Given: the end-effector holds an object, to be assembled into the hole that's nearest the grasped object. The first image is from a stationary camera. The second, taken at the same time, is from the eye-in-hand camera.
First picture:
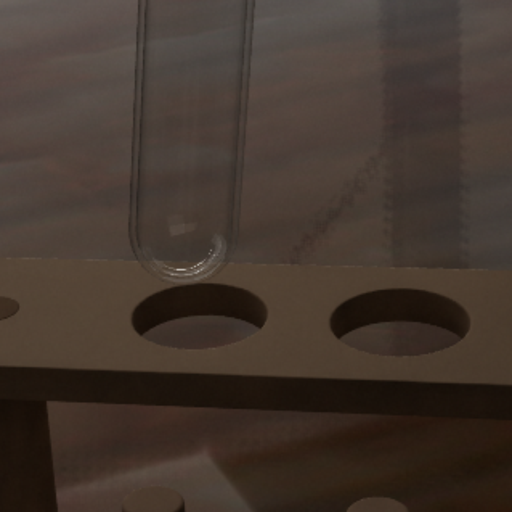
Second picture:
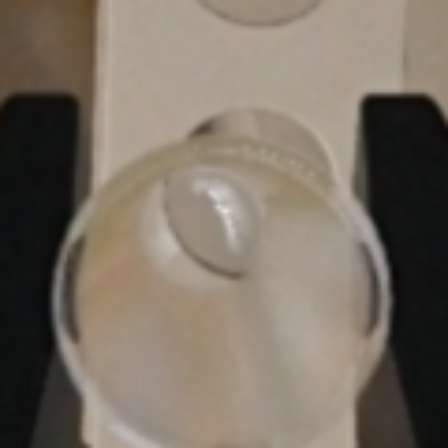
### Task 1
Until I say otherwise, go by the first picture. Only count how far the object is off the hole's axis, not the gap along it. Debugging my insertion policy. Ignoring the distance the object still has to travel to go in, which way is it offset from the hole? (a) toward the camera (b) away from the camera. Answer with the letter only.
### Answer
b

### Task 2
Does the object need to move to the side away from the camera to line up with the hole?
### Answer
No

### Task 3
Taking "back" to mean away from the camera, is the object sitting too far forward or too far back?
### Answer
too far back

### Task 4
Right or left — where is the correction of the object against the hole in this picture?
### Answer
Right

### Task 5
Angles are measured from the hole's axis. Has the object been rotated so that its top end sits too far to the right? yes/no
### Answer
yes

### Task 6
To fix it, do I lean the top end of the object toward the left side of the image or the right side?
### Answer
Left side

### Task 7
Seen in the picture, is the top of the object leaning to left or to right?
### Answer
right
